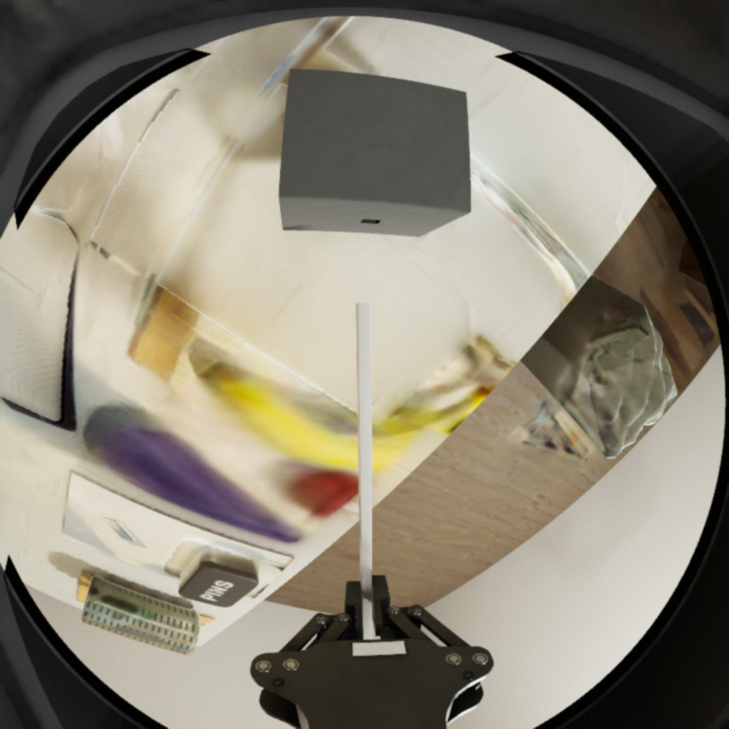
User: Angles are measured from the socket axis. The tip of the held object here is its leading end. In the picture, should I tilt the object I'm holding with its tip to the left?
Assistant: No
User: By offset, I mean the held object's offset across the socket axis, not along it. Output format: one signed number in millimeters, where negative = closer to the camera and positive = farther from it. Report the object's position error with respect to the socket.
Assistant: -7
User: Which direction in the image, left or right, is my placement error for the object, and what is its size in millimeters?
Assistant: Left, 2 mm
